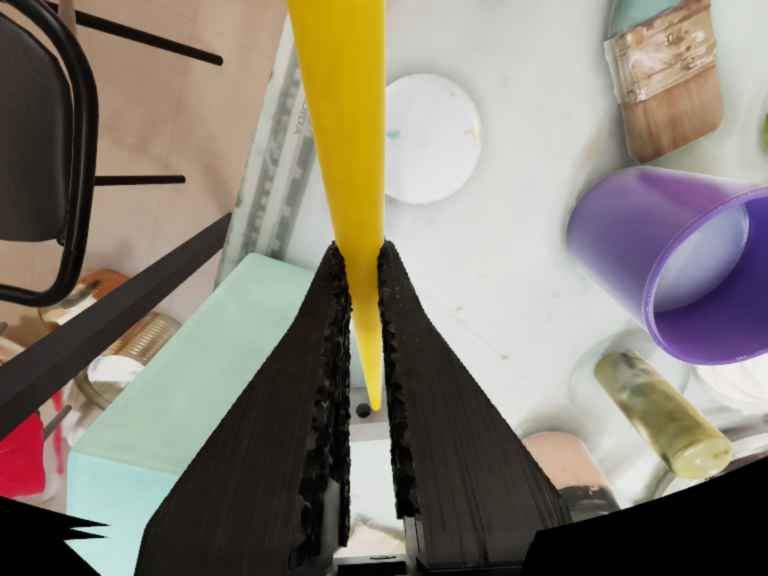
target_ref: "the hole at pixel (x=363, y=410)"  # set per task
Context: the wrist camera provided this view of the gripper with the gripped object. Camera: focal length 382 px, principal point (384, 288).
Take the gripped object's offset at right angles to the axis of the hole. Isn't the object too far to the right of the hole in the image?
Yes
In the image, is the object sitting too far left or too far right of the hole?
Right
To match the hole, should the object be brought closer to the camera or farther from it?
Closer
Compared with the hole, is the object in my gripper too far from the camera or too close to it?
It's too far from the camera.
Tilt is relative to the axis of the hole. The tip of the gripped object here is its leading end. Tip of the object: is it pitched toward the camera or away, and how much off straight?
Away, 6°
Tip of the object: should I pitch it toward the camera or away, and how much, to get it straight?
Toward, 6°
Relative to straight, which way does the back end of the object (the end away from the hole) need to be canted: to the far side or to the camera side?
Far side
